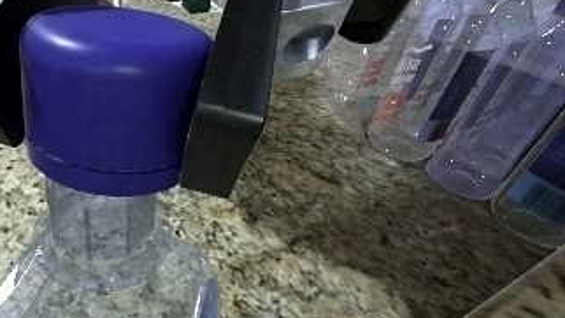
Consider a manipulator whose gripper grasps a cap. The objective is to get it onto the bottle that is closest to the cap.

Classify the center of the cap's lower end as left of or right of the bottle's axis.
right
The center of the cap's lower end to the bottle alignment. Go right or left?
left
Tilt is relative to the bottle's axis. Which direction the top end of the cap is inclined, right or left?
It is inclined to the right.
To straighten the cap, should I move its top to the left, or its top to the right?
Top to the left
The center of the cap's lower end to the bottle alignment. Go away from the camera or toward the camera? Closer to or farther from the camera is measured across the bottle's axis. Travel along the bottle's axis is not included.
away
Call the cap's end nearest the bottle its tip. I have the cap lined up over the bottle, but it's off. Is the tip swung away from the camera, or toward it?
Toward the camera.
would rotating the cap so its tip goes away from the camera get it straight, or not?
yes
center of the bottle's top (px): (100, 169)
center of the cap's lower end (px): (115, 146)
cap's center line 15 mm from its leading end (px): (121, 60)
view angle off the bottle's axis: 51°
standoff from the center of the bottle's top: 11.6 mm
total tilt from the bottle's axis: 7°
